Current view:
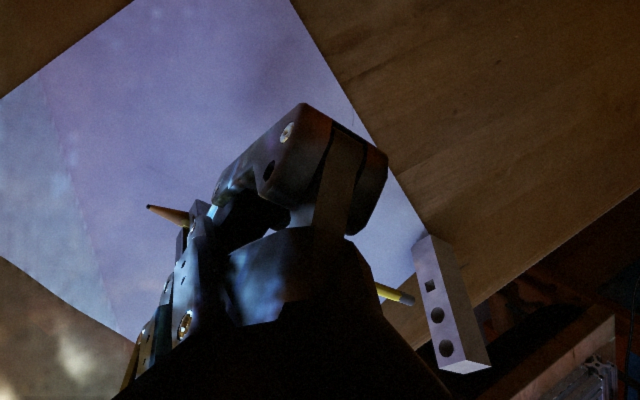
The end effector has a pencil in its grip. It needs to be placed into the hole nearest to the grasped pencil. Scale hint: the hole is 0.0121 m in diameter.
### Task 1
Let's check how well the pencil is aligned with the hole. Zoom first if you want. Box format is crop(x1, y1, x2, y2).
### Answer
crop(360, 250, 470, 360)
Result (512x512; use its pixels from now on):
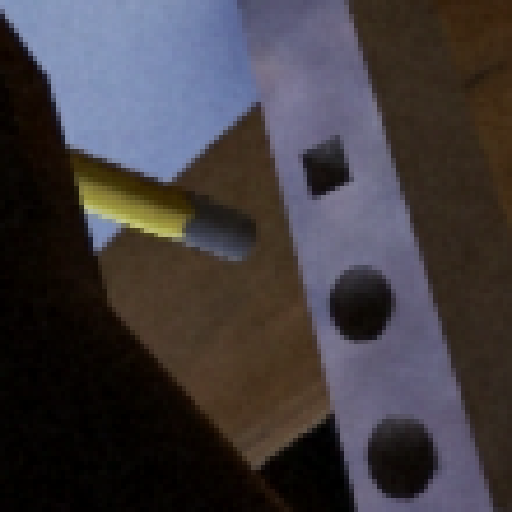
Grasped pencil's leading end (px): [240, 236]
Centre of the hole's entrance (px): [360, 303]
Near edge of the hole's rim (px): [392, 314]
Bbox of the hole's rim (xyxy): [329, 265, 393, 342]
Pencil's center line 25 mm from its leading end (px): [123, 195]
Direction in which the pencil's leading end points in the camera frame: [0.79, 0.38, 0.49]
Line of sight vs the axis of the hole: 38°
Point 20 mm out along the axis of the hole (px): [277, 275]
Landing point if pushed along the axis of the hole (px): [378, 285]
